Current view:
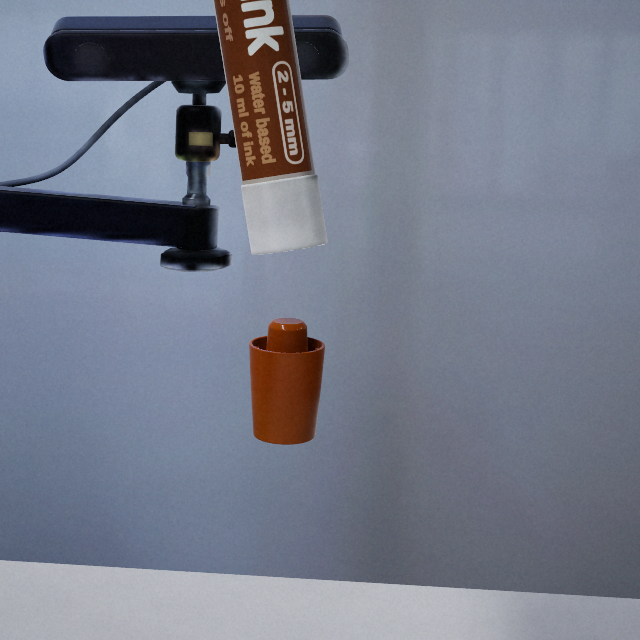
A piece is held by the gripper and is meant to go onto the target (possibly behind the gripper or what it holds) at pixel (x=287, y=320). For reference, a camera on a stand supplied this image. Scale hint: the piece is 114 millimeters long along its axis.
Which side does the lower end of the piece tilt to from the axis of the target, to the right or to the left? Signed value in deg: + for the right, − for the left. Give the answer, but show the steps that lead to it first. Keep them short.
Lower end at (289, 248)
50 mm back along its center line: (256, 32)
If it were straight, that would be at (296, 28)
The difference has a component of 40.0 px to the left
At about 4.43 px/mm, that's 40.0 / 4.43 = 9.0 mm
Its back end leans asin(9.0 / 50) = 10° that way, so its lower end points to the right
Final answer: 10
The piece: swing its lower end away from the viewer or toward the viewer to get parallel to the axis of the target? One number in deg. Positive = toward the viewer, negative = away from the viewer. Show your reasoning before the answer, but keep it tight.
If it were straight, the piece would be seen about 80° from end-on
It's seen about 87° from end-on
Its back end leans 87 - 80 = 7° away from the viewer, so its lower end points toward the viewer
Final answer: -7
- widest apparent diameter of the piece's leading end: 77 px
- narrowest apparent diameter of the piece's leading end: 4 px
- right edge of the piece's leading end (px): (327, 243)
